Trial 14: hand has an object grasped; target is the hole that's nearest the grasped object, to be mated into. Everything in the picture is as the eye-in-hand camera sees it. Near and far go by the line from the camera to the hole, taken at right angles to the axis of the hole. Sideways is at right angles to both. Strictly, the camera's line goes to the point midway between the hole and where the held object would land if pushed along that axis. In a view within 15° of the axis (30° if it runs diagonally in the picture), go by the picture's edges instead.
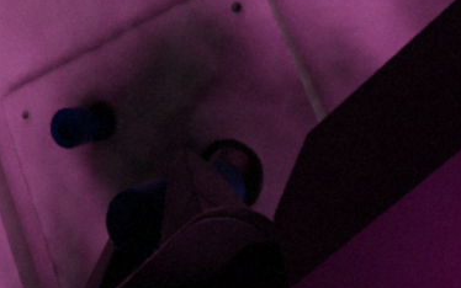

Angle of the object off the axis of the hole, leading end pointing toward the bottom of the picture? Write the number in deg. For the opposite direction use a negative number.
2

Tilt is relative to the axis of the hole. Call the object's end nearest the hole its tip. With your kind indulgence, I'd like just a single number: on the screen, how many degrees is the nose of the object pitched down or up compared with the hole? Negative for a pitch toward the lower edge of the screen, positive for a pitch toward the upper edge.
-2°

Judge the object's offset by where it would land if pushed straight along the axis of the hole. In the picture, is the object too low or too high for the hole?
It's too low in the picture.

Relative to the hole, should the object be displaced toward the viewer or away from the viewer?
Toward the viewer

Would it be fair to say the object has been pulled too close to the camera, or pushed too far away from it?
pushed
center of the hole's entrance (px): (230, 175)
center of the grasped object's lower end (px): (221, 186)
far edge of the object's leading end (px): (200, 196)
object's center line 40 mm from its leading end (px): (154, 215)
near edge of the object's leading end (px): (243, 175)
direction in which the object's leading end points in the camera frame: [0.43, 0.04, 0.90]
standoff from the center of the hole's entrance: 1.9 mm
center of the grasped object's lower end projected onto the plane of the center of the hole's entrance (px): (224, 184)
